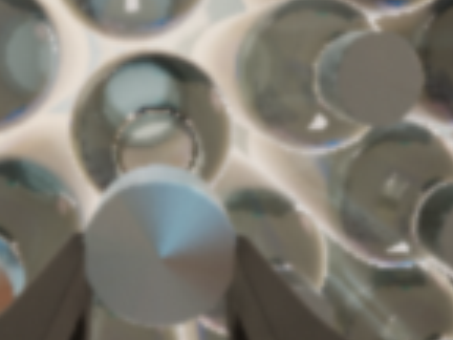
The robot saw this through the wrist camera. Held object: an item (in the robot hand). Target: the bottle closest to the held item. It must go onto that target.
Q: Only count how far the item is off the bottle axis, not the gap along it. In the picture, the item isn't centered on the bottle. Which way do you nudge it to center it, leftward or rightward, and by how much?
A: Rightward, 2.2 mm
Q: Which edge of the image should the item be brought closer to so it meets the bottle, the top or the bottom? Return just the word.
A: top
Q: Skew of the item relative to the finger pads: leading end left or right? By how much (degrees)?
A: 0°
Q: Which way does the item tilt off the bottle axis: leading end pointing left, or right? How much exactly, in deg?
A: 3° right
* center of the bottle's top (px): [159, 159]
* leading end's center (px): [159, 231]
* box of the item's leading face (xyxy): [92, 165, 227, 294]
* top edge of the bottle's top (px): [159, 114]
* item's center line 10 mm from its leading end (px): [159, 246]
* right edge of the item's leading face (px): [227, 230]
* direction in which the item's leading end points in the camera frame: [-0.03, -0.04, 1.00]
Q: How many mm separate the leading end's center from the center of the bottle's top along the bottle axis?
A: Unclear from nearly end-on: roughly 32 to 49 mm. A look from the side would settle it.
